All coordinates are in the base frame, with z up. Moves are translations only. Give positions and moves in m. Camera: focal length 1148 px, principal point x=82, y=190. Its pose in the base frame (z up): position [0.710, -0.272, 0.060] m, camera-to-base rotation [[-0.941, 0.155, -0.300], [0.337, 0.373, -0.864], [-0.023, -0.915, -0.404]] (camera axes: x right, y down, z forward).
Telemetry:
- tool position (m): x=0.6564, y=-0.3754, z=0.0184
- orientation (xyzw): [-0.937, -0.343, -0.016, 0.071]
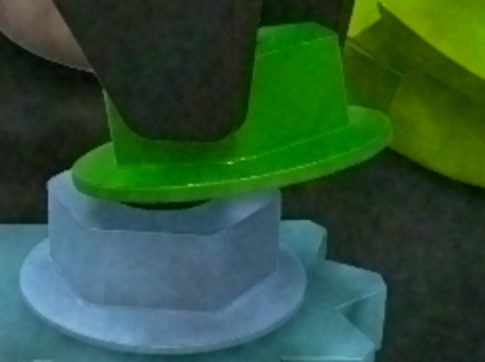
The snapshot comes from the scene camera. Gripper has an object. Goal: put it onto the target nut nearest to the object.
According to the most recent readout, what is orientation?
[-0.937, -0.343, -0.016, 0.071]
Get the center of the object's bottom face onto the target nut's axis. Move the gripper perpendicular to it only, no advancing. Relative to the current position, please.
x=0.0039, y=-0.0087, z=0.0000
